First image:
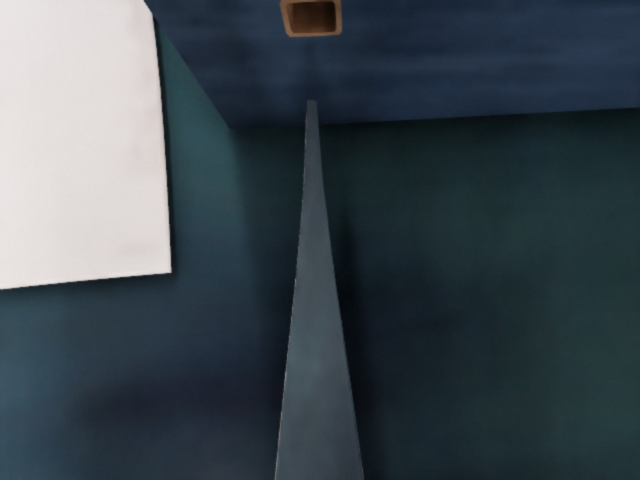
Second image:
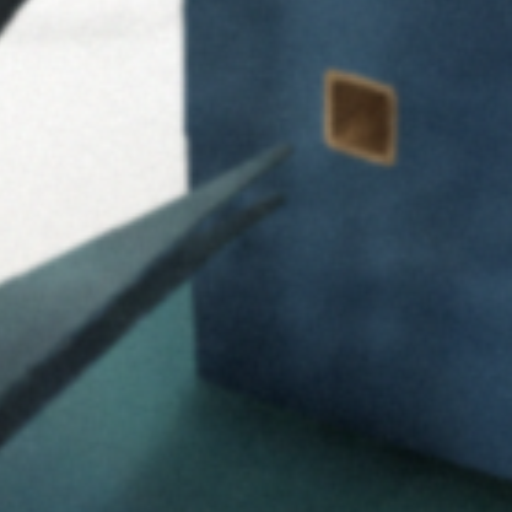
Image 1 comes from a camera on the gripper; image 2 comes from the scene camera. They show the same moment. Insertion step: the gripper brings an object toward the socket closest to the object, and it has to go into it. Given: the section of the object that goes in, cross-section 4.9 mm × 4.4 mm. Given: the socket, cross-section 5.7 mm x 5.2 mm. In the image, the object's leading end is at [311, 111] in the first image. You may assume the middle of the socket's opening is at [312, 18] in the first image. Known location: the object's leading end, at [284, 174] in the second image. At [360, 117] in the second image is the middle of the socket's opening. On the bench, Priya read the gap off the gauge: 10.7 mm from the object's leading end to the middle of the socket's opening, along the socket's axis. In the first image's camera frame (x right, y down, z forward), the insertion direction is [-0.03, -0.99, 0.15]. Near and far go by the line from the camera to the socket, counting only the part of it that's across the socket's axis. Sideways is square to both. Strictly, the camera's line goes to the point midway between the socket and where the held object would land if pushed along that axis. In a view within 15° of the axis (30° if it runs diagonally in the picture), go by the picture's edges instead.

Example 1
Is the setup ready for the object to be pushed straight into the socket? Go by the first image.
No. Swing the object's tail end 5° away from the camera, pivoting on its leading end. Twist it 7° counterclockwise, as seen from its tail end. Then guide it straight in.
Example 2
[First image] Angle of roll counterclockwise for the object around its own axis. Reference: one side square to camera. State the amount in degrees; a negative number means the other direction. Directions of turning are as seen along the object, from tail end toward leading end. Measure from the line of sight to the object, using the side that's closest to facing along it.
-3
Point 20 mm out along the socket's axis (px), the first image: [317, 195]
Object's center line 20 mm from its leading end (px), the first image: [314, 298]
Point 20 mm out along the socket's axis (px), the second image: [221, 227]
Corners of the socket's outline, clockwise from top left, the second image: [331, 77], [390, 91], [388, 158], [331, 142]
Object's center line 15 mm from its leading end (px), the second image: [170, 245]
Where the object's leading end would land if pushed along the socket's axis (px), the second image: [355, 118]
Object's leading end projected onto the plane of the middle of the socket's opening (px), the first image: [308, 19]
